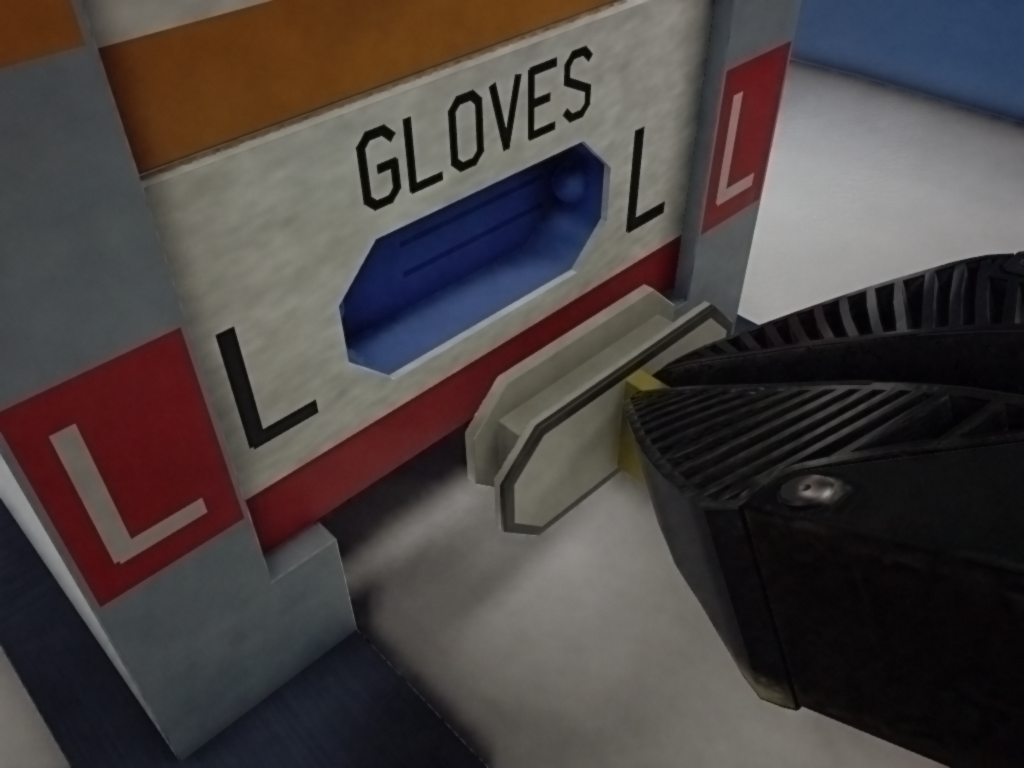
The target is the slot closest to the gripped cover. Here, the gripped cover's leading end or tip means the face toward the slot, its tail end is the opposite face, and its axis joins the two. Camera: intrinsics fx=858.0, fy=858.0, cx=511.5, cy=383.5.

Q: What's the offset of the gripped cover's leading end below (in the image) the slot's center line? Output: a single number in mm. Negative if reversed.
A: 10.7
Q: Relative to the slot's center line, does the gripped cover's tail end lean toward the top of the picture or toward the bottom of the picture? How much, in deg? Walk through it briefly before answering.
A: Leading end at x=571, y=382
10 mm back along its center line: x=615, y=410
If it were straight, that would be at x=615, y=410
The difference has a component of 0.3 px toward the bottom of the picture
At about 5.91 px/mm, that's 0.3 / 5.91 = 0.1 mm
Its tail end leans asin(0.1 / 10) = 1° that way, so its leading end points toward the top of the picture
Final answer: 1 degree down
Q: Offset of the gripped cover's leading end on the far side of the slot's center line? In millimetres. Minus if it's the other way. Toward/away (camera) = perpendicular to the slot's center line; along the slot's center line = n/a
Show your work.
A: Leading end at x=571, y=382, slot at x=489, y=258
Gap along the axis ≈ 13.1 mm
Pushed straight in, it lands at x=519, y=349
Its miss has a component of 72.4 px further from the camera
Scale that way ≈ 3.4 px/mm
Offset = 72.4 / 3.4 = 21.3 mm
Final answer: 21.3
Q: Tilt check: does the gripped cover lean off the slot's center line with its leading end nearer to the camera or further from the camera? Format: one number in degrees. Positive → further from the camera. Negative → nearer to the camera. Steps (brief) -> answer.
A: If it were straight, the gripped cover would be seen about 61° from end-on
It's seen about 60° from end-on
Its tail end leans 61 - 60 = 1° nearer to the camera, so its leading end points further from the camera
Final answer: 1
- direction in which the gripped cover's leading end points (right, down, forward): [-0.69, -0.47, 0.55]
